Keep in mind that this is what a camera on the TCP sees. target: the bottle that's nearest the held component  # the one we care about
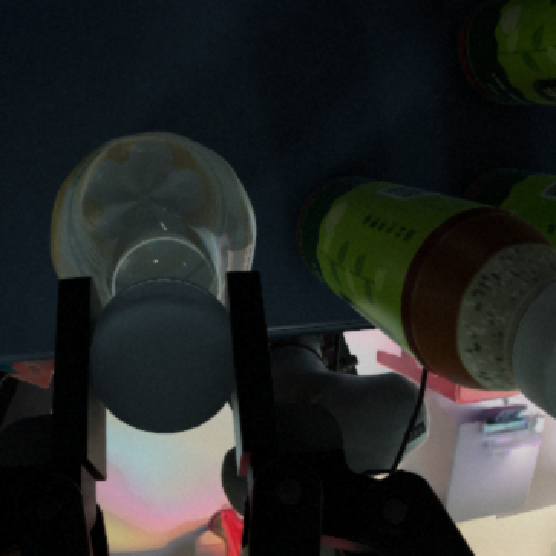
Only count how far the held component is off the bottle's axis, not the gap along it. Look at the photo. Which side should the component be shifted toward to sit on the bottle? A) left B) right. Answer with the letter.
B
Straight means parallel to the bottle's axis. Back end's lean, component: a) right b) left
b
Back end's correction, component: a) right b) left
a
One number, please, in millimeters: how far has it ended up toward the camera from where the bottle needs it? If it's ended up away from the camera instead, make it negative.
-10.9 mm
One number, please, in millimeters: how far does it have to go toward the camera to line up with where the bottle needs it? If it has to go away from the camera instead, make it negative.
+10.9 mm
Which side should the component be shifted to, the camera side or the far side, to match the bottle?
The camera side, 10.9 mm.
